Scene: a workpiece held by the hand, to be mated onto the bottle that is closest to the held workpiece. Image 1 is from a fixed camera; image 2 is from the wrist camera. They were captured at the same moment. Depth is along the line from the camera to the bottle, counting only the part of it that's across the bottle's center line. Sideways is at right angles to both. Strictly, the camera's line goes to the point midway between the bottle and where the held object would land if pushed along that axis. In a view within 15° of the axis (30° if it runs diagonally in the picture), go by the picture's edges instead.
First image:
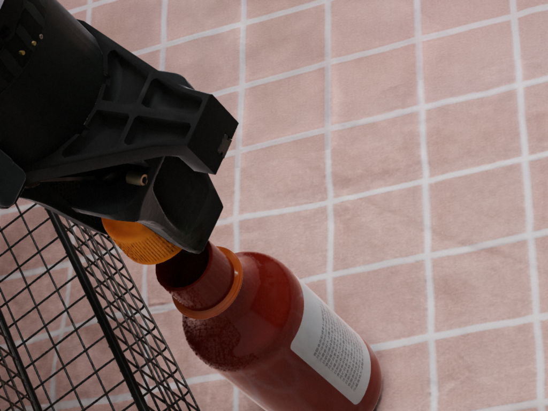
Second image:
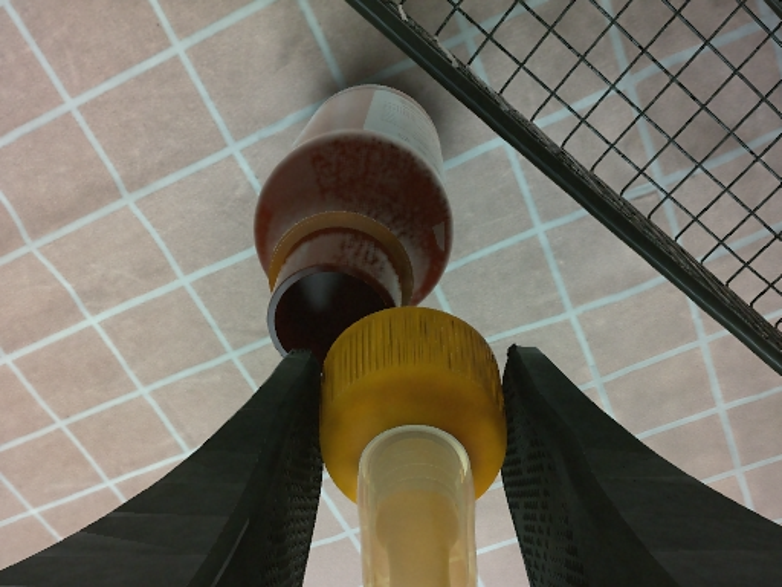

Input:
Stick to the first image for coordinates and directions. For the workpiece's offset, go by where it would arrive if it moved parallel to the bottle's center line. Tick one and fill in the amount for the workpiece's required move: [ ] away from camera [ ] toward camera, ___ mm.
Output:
Toward camera, 16.8 mm
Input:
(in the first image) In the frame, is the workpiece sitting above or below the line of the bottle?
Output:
Above
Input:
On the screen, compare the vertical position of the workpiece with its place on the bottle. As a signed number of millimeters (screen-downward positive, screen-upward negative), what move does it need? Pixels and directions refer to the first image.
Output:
+3.7 mm
